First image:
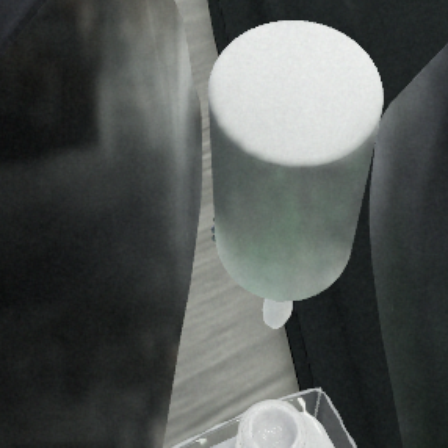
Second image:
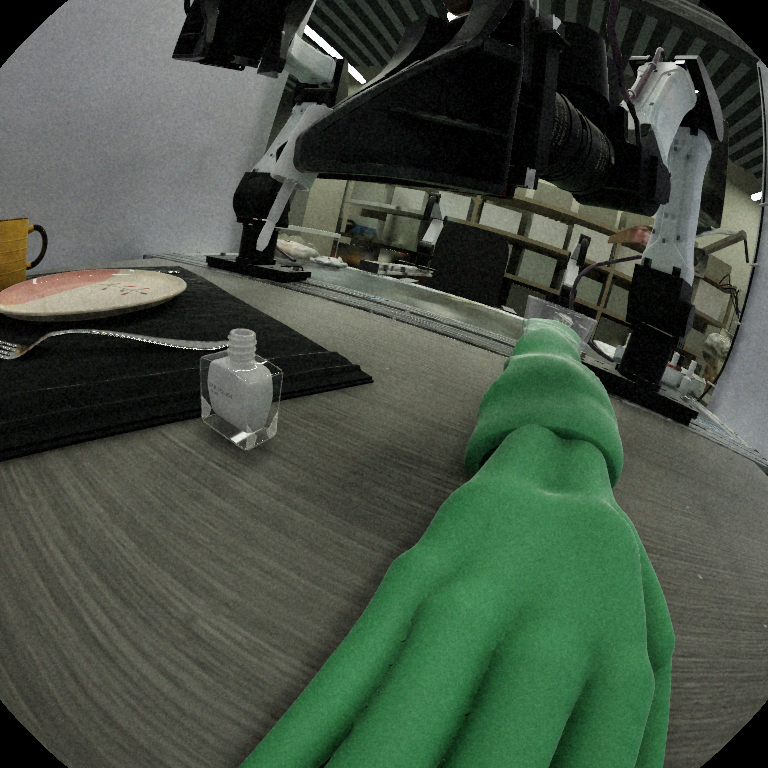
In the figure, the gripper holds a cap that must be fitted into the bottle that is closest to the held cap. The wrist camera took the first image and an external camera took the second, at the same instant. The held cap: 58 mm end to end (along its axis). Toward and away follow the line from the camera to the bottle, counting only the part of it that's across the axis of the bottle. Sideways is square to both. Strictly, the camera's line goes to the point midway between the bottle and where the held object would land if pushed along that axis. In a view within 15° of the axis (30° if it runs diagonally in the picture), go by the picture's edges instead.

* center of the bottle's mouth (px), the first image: [274, 428]
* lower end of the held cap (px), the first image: [276, 320]
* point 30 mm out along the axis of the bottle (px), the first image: [289, 319]
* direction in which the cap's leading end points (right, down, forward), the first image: [0.00, 0.64, 0.77]
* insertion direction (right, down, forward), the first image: [-0.05, 0.80, 0.60]
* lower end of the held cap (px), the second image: [259, 250]
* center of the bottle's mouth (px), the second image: [242, 332]
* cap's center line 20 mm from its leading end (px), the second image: [281, 200]
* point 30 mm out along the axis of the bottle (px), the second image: [252, 254]
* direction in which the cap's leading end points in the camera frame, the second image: [-0.42, 0.87, 0.25]
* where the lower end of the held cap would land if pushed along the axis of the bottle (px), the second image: [248, 333]
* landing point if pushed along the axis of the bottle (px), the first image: [262, 438]
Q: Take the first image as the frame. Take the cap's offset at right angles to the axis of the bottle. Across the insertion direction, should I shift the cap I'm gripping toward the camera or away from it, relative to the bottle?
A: I should shift it away from the camera.
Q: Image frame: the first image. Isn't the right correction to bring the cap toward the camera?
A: No
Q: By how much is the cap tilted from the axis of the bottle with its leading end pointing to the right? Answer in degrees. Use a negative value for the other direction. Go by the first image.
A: 0.7
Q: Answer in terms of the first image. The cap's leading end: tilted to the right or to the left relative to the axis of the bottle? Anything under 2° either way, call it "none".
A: none
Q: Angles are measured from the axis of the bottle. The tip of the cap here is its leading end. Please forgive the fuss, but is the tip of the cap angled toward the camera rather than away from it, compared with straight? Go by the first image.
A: No
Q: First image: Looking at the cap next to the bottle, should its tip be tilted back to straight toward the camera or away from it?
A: Its tip should be tilted back toward the camera.
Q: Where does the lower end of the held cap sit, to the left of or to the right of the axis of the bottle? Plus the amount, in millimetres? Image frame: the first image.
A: 1.8 mm left
